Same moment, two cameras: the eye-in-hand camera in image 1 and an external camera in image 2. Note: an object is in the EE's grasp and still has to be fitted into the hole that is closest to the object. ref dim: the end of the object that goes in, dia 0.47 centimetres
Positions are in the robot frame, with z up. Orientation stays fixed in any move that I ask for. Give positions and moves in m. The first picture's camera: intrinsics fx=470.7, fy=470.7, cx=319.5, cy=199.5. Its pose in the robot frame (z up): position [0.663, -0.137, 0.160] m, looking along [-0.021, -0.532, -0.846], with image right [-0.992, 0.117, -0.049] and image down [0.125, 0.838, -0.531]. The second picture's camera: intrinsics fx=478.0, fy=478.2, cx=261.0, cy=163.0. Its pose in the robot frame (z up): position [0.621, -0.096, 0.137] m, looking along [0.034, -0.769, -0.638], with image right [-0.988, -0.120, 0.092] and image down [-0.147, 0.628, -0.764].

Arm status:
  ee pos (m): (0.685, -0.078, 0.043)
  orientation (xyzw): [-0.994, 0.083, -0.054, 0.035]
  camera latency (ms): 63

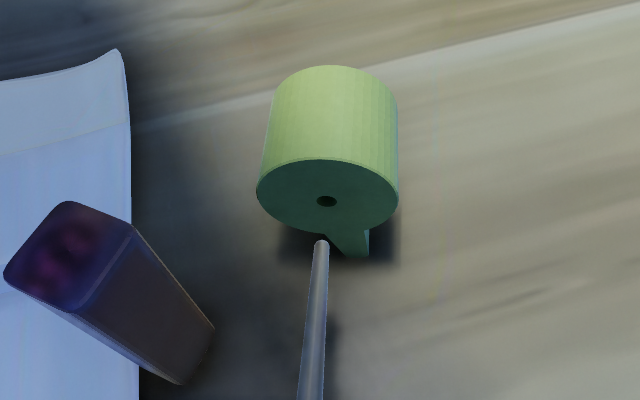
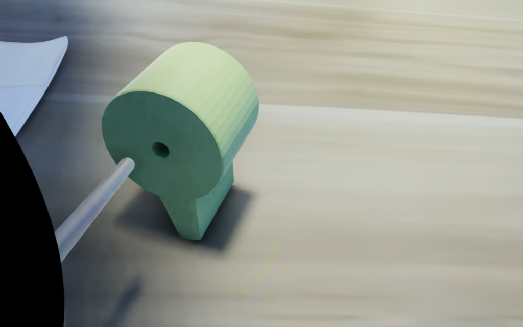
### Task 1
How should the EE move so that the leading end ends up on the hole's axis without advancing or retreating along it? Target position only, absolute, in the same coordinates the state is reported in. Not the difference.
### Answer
(0.685, -0.078, 0.034)
